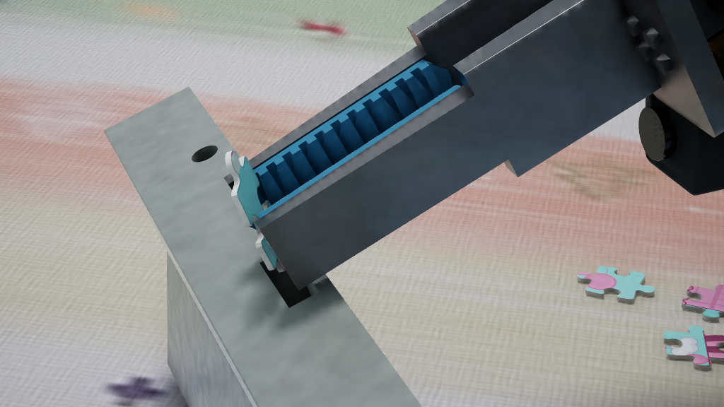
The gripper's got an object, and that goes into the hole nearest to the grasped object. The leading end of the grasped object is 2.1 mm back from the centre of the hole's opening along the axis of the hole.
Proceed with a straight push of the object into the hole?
Not yet. Turn the object 24° counterclockwise, as seen from its tail end. Then guide it straight in.

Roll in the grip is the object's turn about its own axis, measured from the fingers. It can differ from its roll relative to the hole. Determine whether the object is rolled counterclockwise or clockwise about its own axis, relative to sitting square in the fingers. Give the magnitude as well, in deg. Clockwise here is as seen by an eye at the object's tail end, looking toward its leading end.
clockwise, 24°

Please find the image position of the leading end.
(284, 268)

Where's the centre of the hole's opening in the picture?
(288, 276)

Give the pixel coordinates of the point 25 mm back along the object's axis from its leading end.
(236, 172)

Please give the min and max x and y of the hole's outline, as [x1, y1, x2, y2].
[259, 247, 319, 308]

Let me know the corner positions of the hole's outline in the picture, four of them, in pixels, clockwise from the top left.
(259, 262), (288, 247), (319, 291), (289, 308)

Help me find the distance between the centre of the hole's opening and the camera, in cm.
35.0 cm

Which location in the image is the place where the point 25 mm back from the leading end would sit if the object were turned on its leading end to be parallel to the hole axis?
(237, 171)

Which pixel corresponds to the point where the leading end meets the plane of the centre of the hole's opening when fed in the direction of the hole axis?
(288, 275)

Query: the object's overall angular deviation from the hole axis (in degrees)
1°
